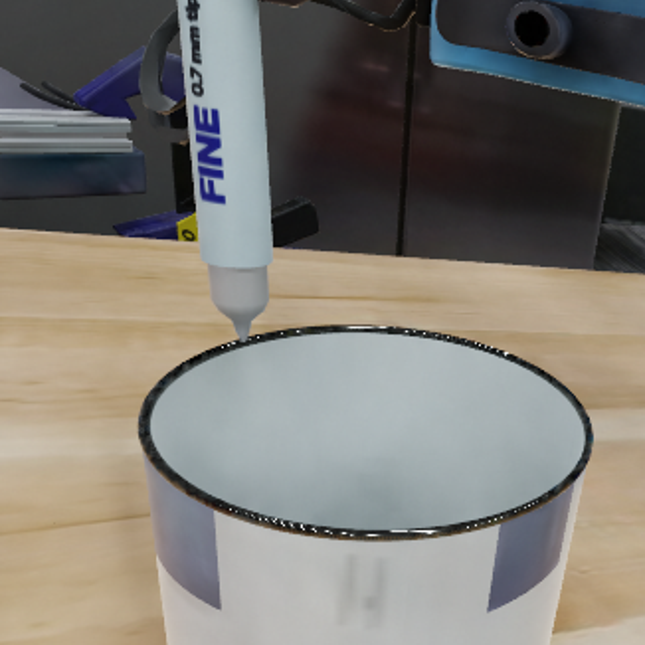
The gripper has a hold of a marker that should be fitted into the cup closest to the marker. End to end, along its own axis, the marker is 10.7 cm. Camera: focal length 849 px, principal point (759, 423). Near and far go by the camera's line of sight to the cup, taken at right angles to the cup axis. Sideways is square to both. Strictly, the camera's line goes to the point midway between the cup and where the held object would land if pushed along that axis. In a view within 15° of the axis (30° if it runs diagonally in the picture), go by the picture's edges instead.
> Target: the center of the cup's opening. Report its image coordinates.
(389, 411)
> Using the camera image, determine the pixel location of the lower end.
(243, 341)
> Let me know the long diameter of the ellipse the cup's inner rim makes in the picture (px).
436
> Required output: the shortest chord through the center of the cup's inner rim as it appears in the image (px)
199
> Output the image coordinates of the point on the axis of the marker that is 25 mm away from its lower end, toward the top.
(232, 197)
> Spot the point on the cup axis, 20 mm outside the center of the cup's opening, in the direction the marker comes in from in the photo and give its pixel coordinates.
(394, 310)
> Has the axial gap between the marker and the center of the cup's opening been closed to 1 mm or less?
no
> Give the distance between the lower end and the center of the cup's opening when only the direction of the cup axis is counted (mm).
6.7
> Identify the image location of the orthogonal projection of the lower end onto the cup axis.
(390, 378)
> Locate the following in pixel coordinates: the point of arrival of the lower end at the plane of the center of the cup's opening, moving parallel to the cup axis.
(244, 375)
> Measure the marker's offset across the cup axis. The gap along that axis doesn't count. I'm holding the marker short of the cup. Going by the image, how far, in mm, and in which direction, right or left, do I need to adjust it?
23.1 mm, right
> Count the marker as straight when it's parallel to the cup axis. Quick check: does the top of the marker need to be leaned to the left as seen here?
No.
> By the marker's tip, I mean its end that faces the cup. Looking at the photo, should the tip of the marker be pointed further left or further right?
It should be pointed further left.
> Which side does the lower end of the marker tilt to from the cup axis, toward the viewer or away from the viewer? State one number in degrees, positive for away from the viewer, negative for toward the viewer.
-5
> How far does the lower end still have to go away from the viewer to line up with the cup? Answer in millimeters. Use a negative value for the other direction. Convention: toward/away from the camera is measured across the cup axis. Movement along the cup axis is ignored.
-12.2
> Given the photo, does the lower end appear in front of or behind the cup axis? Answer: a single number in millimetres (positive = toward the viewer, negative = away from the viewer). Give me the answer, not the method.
-12.2
